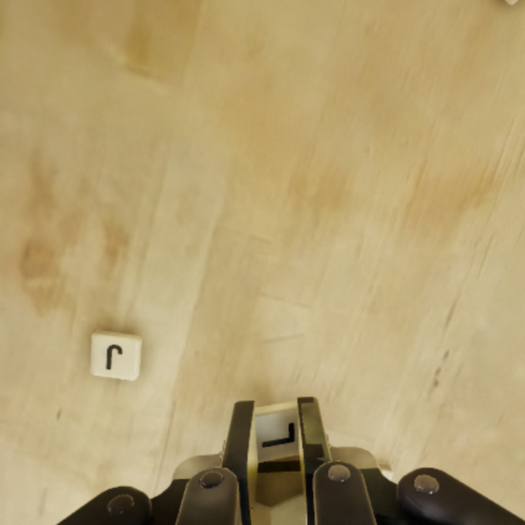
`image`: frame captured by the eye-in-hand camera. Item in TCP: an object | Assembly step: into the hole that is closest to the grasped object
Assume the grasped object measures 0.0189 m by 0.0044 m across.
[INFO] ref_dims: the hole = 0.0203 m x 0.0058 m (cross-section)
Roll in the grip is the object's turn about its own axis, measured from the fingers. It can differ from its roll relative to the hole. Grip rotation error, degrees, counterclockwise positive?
+14°
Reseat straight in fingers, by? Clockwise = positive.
+14°
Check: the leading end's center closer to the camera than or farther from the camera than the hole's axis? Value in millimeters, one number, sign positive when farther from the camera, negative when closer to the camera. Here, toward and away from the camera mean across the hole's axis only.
3.7
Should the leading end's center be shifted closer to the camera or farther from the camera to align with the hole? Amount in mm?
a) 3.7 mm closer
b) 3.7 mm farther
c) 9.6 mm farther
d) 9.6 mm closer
a
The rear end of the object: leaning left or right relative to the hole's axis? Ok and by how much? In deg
0 degrees
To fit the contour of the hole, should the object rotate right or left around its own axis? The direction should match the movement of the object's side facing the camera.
left
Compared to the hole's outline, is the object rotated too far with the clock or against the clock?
against
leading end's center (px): (278, 455)
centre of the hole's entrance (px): (272, 466)
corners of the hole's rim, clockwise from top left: (243, 462), (301, 460), (302, 471), (241, 473)
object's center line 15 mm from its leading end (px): (276, 417)
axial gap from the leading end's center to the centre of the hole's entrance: 1.5 mm
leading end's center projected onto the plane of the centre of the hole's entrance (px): (279, 459)
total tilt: 0 degrees
